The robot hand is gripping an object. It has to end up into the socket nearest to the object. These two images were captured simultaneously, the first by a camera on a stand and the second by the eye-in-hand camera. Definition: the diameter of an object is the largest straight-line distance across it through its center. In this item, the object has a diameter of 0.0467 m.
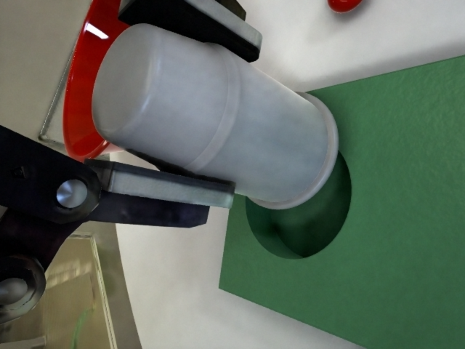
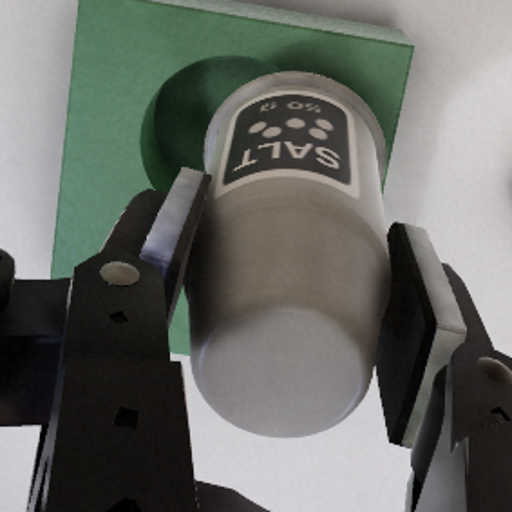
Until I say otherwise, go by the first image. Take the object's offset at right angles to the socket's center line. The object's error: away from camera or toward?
Away from the camera.
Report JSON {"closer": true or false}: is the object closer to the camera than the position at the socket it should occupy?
{"closer": false}
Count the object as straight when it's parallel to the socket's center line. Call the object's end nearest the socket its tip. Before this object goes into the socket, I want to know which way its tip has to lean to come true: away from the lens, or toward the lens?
Toward the lens
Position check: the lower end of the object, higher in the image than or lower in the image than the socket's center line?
higher
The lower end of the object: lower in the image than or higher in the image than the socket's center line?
higher
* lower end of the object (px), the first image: (283, 151)
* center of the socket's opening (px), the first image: (290, 193)
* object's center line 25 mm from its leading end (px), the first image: (243, 133)
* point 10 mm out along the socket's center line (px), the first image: (274, 189)
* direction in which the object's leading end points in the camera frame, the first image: [0.66, 0.18, 0.73]
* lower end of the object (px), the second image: (294, 153)
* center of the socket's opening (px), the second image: (232, 146)
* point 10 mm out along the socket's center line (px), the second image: (229, 161)
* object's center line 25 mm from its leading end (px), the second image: (291, 207)
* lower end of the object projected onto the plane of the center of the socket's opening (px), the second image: (294, 147)
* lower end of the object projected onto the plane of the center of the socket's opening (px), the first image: (290, 153)
